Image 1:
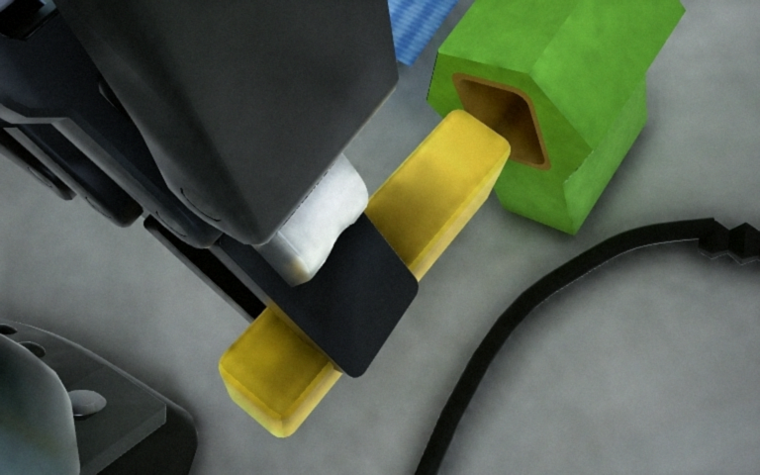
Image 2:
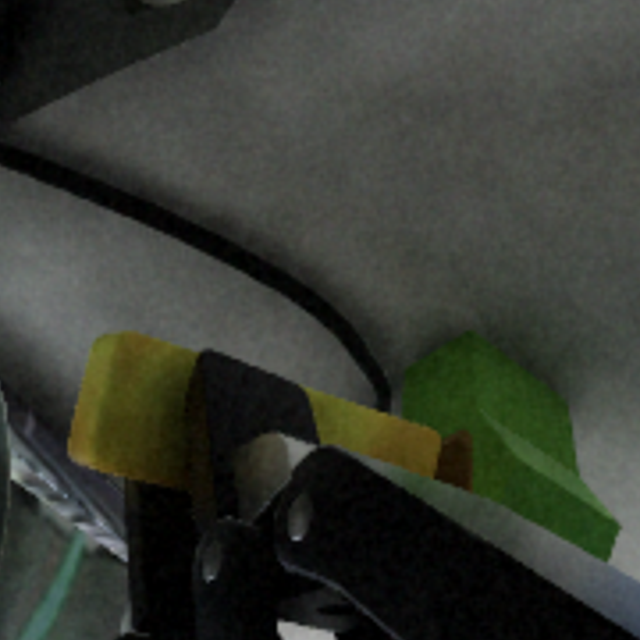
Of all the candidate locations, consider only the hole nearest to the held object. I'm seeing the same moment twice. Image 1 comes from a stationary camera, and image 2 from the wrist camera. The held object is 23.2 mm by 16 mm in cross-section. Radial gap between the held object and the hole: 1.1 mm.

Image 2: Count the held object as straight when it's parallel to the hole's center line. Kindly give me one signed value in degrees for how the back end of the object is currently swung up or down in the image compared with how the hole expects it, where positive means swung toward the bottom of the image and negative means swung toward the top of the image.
+10°

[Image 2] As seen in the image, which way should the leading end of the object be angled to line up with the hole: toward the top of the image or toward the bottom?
bottom

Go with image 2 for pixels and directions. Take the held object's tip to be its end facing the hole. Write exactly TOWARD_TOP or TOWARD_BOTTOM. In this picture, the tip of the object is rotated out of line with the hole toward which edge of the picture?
TOWARD_TOP

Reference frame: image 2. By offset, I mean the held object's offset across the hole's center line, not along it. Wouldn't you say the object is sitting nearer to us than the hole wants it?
Yes

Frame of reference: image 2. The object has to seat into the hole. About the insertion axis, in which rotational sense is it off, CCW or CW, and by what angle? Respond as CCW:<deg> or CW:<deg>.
CW:27

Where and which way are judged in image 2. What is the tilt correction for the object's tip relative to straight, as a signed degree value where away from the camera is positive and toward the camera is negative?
-6°
